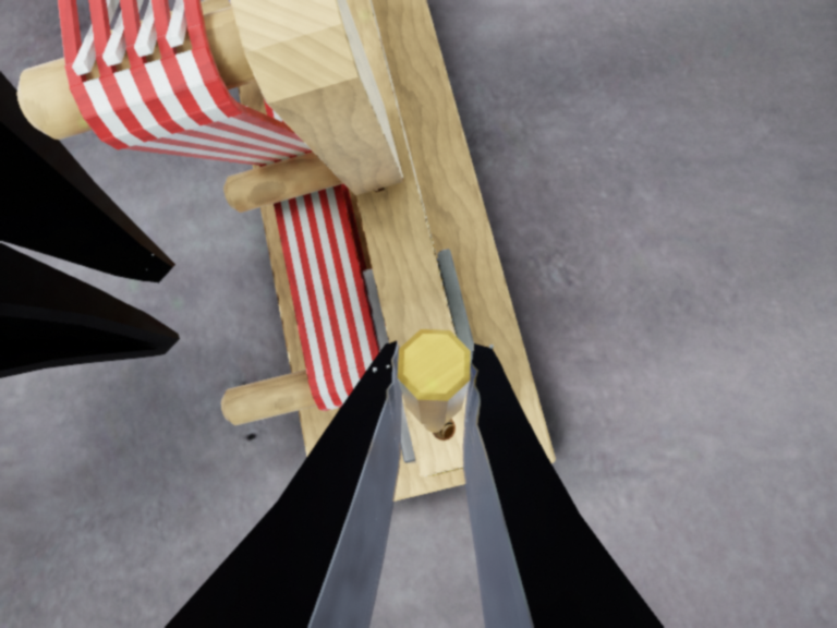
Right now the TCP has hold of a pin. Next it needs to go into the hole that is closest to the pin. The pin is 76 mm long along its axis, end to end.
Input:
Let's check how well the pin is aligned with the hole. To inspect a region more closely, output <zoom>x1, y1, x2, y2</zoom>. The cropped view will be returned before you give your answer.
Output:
<zoom>390, 380, 500, 490</zoom>
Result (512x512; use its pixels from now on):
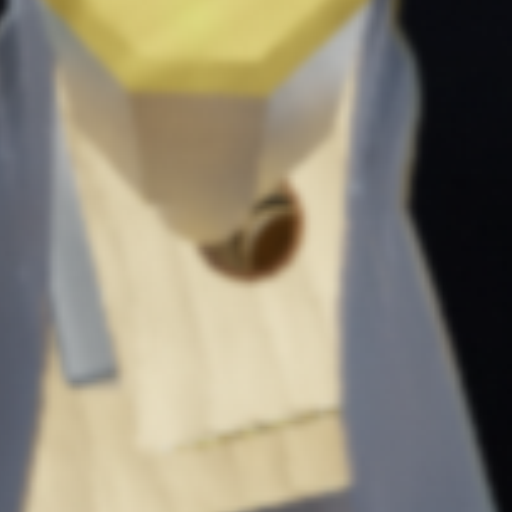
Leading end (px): (204, 194)
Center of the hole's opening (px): (248, 222)
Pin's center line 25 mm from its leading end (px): (204, 132)
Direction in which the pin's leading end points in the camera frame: [0.02, 0.28, 0.96]
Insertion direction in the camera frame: [0.12, 0.23, 0.97]
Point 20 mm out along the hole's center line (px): (222, 202)

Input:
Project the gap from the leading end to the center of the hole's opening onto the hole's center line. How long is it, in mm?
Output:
Unclear from nearly end-on: about 29 to 51 mm. A side view would settle it.
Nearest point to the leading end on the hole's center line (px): (204, 188)
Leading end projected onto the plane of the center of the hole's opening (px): (248, 226)

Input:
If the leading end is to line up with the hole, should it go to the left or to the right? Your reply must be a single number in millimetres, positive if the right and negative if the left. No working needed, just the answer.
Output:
0.0

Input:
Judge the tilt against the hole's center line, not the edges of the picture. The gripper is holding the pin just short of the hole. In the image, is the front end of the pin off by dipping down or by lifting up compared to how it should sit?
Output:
down

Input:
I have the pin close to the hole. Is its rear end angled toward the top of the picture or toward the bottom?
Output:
Top

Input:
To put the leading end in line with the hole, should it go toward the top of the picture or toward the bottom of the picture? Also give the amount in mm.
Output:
0.3 mm up

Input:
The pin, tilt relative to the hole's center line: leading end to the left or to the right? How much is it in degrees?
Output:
5° left

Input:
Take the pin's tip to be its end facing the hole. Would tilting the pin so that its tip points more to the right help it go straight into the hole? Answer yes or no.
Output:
yes
